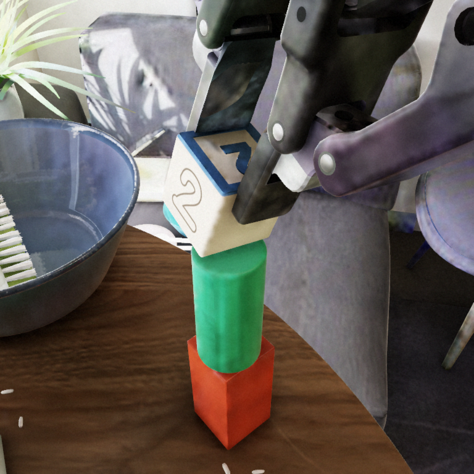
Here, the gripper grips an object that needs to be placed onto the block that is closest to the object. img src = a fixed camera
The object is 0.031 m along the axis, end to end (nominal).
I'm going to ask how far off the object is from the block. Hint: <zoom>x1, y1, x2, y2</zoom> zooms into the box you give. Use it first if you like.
<zoom>110, 120, 300, 310</zoom>
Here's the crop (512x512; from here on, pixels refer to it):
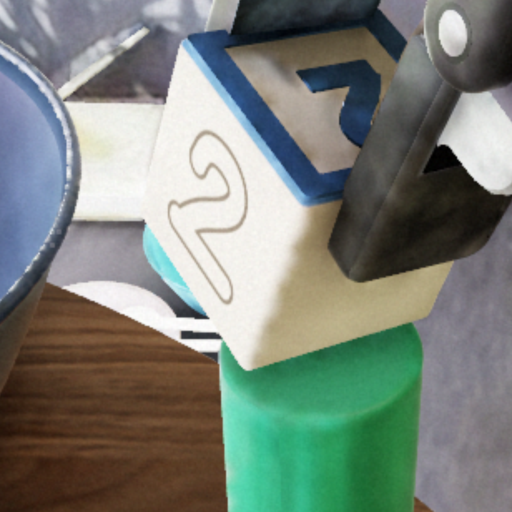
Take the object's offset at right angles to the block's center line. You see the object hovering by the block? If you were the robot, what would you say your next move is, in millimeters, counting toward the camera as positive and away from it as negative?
+6.9 mm
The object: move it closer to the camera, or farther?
Closer
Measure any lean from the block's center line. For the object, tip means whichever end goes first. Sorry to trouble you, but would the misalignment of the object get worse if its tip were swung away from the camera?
Yes
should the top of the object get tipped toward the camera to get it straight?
no
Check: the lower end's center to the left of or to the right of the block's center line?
Left
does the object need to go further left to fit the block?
no
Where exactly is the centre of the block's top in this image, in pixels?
[320, 345]
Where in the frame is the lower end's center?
[283, 266]
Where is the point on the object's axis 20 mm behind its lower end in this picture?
[321, 160]
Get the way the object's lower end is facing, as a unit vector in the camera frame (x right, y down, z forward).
[-0.27, 0.66, 0.70]
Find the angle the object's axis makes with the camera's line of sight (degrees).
46.5
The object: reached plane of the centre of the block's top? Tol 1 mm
No
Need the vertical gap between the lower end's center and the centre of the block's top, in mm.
8.8
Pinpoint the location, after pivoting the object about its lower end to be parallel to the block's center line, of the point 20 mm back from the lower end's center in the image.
[278, 147]
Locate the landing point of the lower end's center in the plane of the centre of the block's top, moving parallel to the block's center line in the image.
[285, 313]
